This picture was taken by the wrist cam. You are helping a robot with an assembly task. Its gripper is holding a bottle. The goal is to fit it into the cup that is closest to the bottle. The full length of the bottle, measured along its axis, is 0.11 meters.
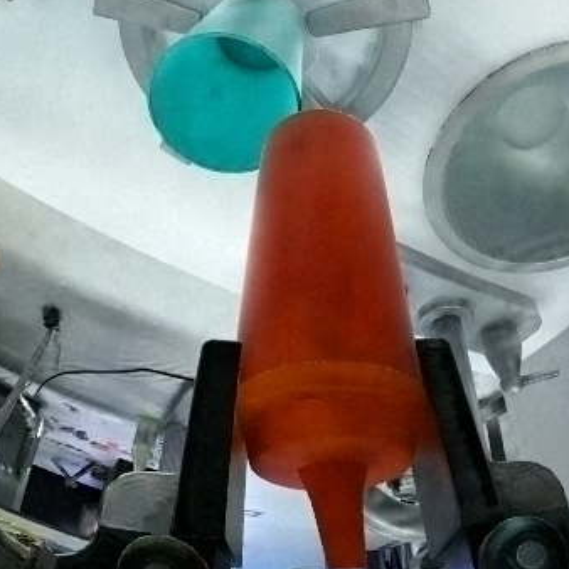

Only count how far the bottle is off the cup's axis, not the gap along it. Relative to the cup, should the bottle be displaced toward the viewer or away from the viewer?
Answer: Toward the viewer
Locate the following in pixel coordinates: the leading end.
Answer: [320, 156]
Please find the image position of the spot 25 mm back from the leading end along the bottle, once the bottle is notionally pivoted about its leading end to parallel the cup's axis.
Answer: [316, 212]
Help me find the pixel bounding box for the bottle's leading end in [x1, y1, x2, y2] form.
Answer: [262, 106, 378, 199]
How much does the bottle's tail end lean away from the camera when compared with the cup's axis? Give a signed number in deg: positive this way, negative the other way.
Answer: 1
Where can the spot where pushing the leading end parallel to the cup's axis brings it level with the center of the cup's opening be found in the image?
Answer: [321, 146]
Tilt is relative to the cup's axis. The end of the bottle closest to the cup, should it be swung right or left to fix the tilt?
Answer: It should be swung right.
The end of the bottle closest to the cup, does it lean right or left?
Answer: It leans left.
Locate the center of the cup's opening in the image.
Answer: [222, 108]
